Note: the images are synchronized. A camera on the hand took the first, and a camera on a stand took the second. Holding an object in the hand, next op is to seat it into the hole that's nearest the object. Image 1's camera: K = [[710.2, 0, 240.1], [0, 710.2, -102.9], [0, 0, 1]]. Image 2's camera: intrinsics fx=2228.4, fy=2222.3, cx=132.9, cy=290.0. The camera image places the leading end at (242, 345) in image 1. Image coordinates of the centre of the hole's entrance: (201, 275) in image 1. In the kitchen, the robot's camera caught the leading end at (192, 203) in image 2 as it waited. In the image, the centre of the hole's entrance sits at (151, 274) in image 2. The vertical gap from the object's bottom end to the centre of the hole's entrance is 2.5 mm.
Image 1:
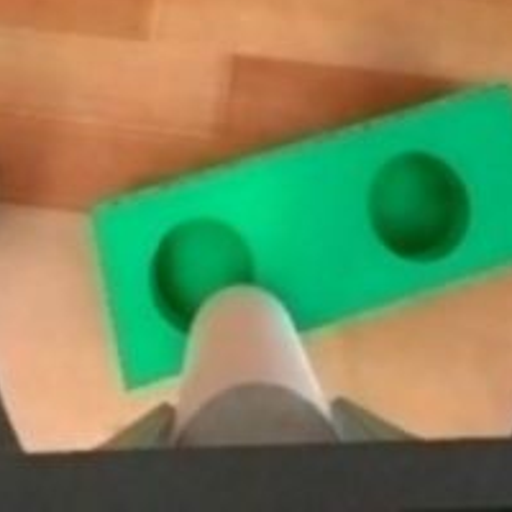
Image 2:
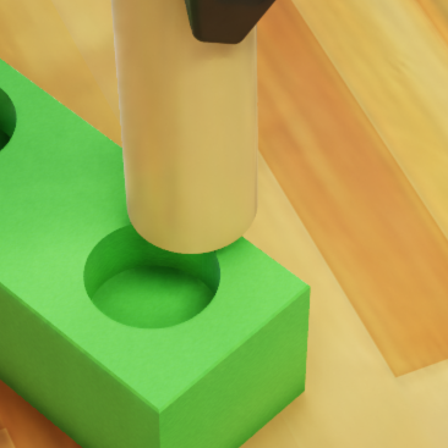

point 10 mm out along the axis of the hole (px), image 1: (200, 281)
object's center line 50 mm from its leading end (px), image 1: (249, 406)
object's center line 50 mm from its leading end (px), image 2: (186, 47)
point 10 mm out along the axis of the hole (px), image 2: (150, 245)
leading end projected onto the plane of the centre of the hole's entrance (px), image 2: (192, 210)
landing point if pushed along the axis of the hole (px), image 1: (242, 343)

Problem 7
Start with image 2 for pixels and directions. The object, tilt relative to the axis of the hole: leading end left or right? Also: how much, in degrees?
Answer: right, 1°

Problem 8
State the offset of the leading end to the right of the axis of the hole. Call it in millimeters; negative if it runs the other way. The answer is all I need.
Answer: 9.4

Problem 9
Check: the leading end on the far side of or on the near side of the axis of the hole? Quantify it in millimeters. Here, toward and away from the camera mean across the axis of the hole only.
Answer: far side, 18.2 mm

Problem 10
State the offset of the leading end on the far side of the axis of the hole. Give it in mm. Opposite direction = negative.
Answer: 18.2

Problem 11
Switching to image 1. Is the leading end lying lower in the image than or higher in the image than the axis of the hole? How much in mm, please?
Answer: lower, 17.0 mm
